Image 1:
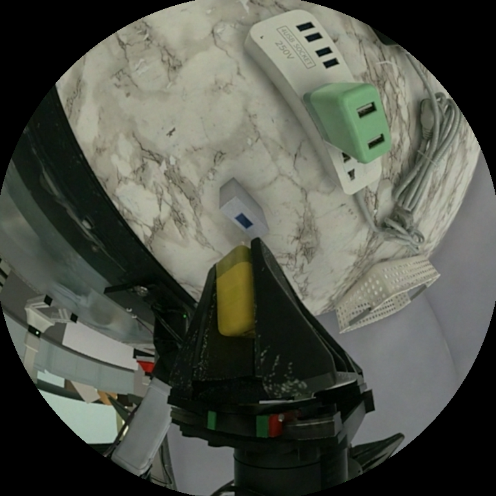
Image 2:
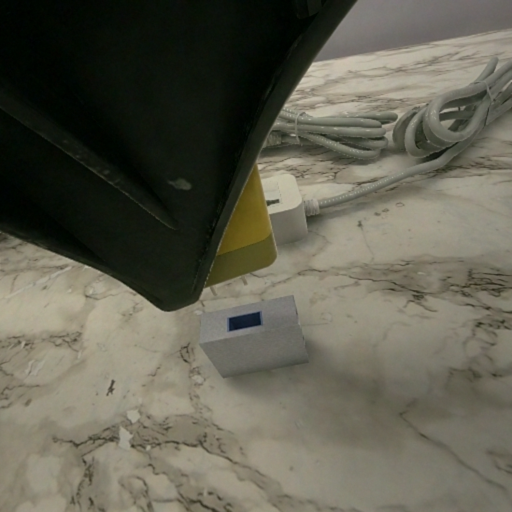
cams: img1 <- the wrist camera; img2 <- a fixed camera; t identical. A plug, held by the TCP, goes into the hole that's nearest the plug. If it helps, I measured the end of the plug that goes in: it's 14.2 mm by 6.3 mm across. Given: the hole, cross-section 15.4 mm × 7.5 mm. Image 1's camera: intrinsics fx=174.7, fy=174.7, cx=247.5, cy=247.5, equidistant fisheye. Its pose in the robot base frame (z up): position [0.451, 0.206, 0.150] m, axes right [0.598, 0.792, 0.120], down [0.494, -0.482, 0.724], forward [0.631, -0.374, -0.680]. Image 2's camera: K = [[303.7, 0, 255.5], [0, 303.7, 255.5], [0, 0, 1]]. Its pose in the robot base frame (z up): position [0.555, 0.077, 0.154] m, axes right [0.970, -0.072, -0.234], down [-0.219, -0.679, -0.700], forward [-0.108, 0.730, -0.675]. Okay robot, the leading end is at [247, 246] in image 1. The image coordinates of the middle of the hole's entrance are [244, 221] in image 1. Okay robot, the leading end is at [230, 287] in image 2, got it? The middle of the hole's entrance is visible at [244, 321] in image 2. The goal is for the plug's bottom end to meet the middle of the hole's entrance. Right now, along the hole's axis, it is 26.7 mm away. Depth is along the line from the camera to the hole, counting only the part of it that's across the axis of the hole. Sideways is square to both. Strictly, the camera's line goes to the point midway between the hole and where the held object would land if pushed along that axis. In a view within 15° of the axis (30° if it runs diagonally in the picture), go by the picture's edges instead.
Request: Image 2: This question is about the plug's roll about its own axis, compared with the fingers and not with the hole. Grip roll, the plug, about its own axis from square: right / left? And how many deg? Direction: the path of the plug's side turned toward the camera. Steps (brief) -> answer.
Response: Across its leading end, its midline runs from [213, 293] to [247, 281]
Square in the fingers, that would run from [213, 291] to [247, 283]
So it's rolled about 9° right
=> 9° right
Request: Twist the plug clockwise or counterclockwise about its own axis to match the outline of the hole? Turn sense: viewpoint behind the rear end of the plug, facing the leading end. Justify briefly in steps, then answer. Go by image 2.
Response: Across its leading end, its midline runs from [213, 293] to [247, 281]
Matched to the hole, that would run from [213, 290] to [247, 284]
So it's rolled about 10° counterclockwise
=> Clockwise
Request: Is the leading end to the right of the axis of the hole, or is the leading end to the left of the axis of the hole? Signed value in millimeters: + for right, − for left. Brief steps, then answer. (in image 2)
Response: Leading end at [230, 287], hole at [244, 321]
Gap along the axis ≈ 26.7 mm
Pushed straight in, it lands at [247, 323]
Its miss has a component of 1.5 px right
Scale that way ≈ 2.16 px/mm
Offset = 1.5 / 2.16 = 0.7 mm
=> 0.7
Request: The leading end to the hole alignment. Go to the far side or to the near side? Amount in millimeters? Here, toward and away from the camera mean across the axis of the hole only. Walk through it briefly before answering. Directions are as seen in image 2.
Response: Image 2: leading end at [230, 287], hole at [244, 321]
Image 1: leading end at [247, 246], hole at [244, 221]
Let g be the gap along the axis, d the offset away from image 2's camera, and s the offset to the right in image 2
s ≈ 0.7 mm
In image 2 it looks 14.6 mm out along the axis: 0.6 g + 0.8 d = 14.6
In image 1 it looks 18.0 mm out along the axis: 0.62 g - 0.58 d + 0.52 s = 18.0
Solving: g = 26.7 mm, d = -1.8 mm
=> 1.8 mm to the far side
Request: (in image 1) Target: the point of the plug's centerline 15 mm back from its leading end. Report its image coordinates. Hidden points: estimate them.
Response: [250, 263]
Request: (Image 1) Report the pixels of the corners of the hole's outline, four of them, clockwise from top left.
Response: [234, 218], [242, 213], [253, 224], [246, 228]
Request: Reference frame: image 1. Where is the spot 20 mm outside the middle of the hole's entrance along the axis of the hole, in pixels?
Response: [247, 237]
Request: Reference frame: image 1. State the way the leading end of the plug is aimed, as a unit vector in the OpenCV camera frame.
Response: [-0.12, -0.74, 0.66]
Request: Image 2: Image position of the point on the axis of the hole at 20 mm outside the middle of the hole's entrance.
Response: [232, 295]
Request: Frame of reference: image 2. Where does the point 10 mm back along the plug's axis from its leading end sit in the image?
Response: [223, 271]
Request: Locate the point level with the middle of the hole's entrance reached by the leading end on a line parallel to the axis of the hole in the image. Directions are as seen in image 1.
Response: [243, 223]
